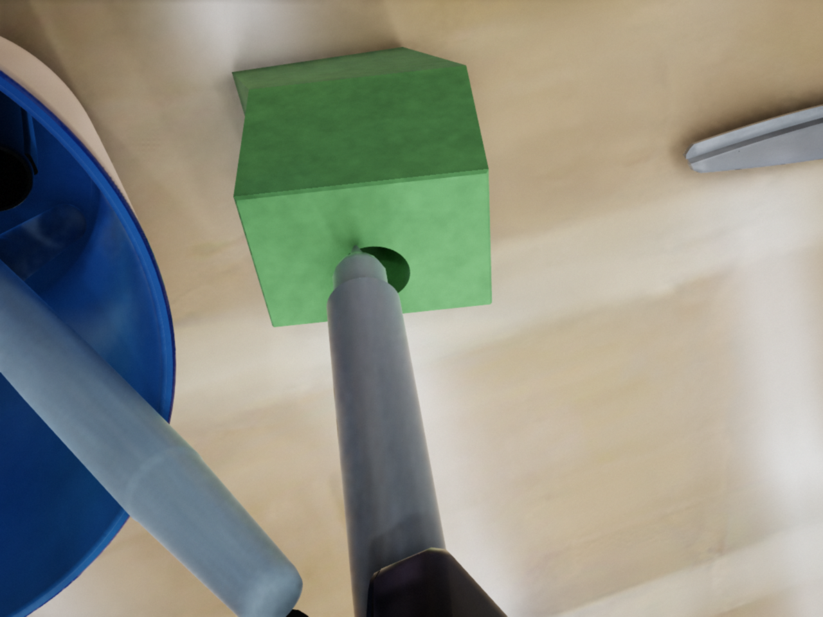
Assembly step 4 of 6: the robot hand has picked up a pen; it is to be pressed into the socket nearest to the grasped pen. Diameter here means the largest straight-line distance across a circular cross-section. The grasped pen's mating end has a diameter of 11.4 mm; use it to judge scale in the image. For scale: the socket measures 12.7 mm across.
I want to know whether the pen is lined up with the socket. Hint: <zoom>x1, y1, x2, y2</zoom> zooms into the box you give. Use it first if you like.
<zoom>170, 50, 590, 470</zoom>
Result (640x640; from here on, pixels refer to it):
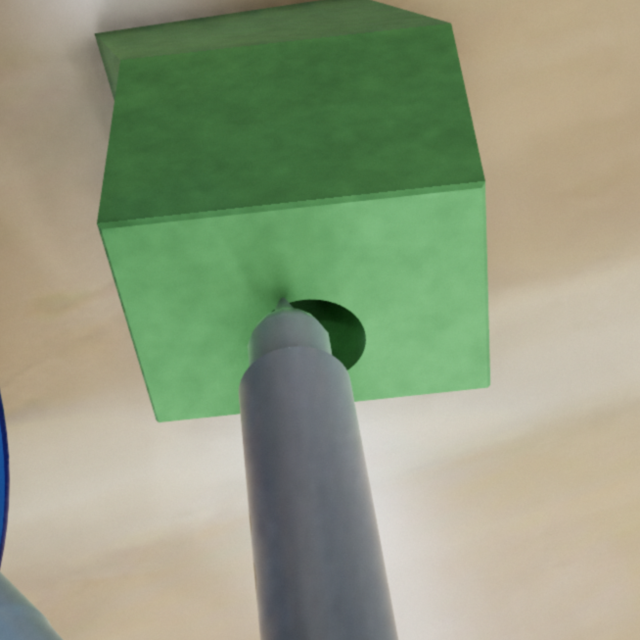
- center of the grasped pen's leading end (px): [282, 300]
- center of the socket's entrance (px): [310, 341]
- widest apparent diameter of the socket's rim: 111 px
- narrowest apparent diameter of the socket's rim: 82 px
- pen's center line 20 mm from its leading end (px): [299, 422]
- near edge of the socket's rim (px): [309, 299]
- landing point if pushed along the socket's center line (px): [282, 299]
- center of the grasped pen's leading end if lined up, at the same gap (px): [310, 342]
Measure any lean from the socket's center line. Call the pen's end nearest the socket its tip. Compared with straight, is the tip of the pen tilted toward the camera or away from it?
The tip is tilted 4° away from the camera.
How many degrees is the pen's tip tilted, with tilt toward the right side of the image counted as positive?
-4°
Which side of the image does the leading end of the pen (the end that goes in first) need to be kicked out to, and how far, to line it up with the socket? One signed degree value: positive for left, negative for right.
-4°
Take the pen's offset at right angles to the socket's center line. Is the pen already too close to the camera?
Yes
